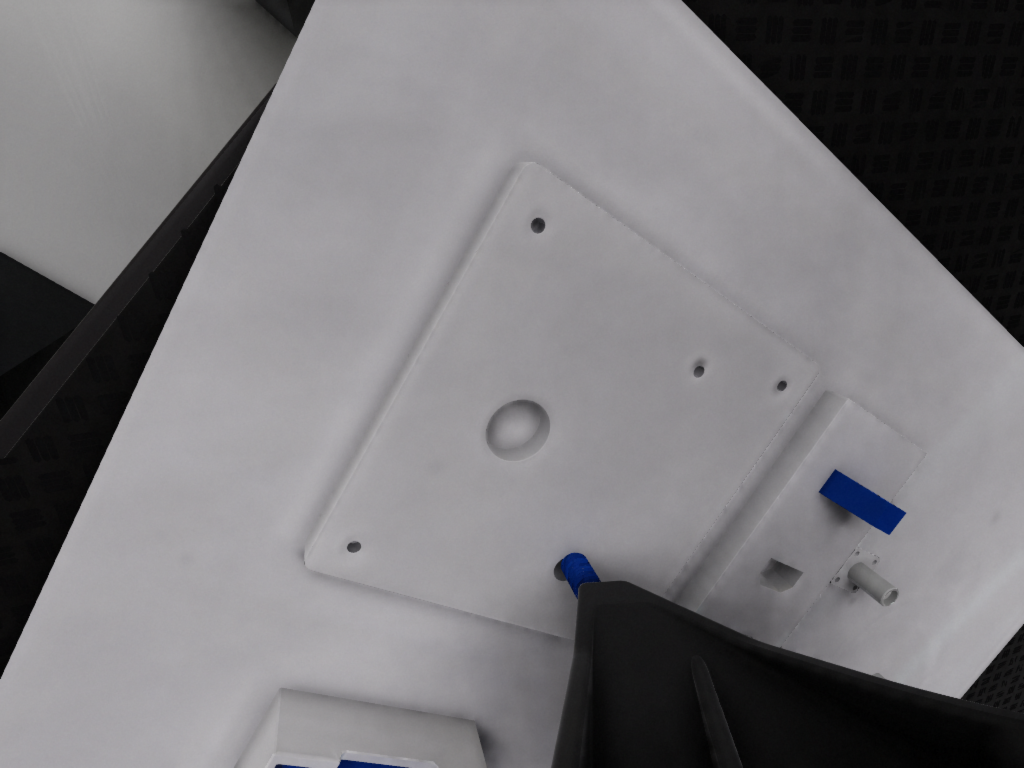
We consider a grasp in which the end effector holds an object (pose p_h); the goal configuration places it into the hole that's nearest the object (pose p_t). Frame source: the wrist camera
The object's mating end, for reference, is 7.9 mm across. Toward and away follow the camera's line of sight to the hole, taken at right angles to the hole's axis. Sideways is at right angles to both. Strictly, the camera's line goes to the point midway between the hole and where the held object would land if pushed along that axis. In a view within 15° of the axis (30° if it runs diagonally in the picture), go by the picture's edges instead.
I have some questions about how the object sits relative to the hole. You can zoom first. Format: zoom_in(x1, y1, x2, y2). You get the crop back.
zoom_in(520, 520, 620, 620)
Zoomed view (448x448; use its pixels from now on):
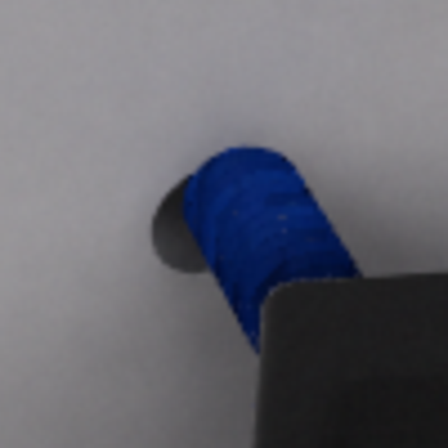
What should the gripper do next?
Swing the object's back end 8 degrees further from the camera, pivoting on its leading end. Shift the object 2 mm to the left and 2 mm further from the camera. Then push it straight in.
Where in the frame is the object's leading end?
(241, 196)
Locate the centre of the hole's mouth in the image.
(213, 220)
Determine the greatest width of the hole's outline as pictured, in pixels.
128 px
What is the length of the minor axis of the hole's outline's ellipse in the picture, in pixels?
95 px
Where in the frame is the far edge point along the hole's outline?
(237, 261)
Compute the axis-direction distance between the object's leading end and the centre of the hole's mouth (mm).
2 mm
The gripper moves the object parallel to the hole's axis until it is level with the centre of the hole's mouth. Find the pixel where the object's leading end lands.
(231, 180)
